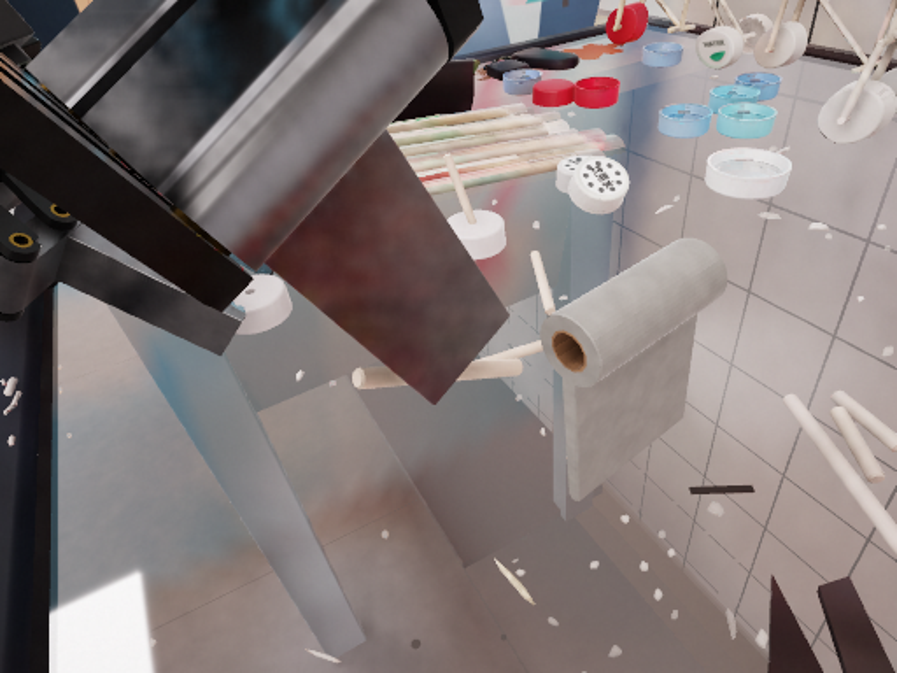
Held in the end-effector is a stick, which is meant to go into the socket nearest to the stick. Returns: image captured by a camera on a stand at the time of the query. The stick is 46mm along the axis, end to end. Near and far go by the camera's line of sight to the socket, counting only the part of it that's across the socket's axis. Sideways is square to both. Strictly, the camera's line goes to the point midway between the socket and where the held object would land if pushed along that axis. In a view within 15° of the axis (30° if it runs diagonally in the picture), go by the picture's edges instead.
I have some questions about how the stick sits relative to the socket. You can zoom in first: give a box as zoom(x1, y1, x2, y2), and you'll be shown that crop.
zoom(440, 260, 640, 460)
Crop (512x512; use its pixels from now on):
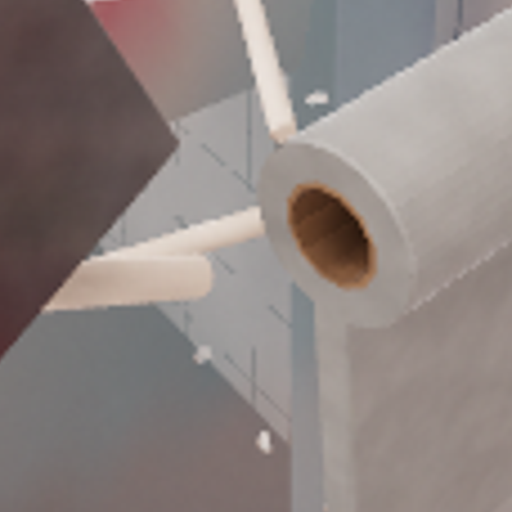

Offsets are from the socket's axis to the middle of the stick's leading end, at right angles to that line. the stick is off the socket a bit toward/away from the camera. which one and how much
away, 5.4 mm

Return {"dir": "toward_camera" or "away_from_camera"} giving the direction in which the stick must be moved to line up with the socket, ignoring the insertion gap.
{"dir": "toward_camera"}
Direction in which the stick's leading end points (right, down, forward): [0.74, -0.01, 0.67]
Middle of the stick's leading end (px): x=200, y=275
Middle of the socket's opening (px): x=330, y=236

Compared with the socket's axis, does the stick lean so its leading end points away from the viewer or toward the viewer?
Away

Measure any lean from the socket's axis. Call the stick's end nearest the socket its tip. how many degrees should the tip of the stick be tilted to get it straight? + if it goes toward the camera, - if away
+22°
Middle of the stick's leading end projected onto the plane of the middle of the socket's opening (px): x=283, y=223

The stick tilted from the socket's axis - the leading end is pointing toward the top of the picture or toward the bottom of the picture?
Down

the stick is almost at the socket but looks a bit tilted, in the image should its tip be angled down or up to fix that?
its tip should be angled up.

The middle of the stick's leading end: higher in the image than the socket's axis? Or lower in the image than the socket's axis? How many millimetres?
Higher, 3.4 mm

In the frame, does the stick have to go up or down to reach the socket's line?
It has to go down in the frame.
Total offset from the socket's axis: 6.4 mm
